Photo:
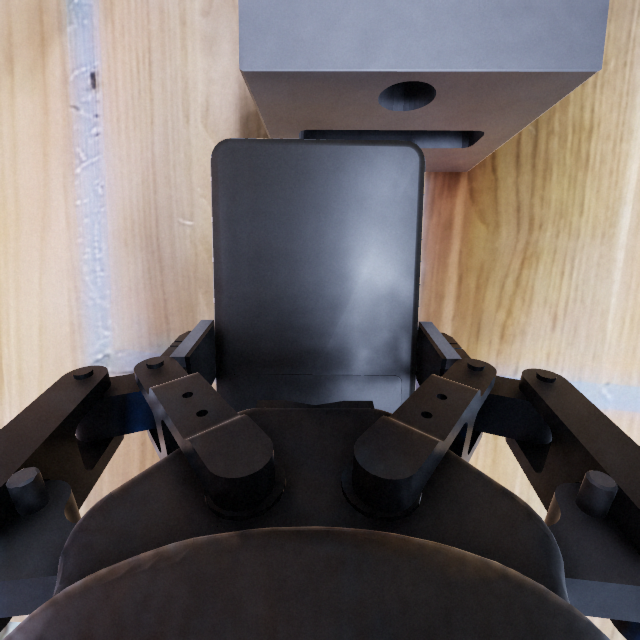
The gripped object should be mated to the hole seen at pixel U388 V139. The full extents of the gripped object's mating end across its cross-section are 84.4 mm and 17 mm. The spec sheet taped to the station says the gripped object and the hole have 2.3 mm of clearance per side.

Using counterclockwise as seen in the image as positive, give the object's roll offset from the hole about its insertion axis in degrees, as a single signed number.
-2
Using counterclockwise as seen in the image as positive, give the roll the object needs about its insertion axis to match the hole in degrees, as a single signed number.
2
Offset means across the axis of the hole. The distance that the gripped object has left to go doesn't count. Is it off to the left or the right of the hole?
left
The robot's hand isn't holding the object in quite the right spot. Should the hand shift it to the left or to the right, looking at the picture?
It should shift it to the right.
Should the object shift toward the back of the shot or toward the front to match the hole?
Toward the back
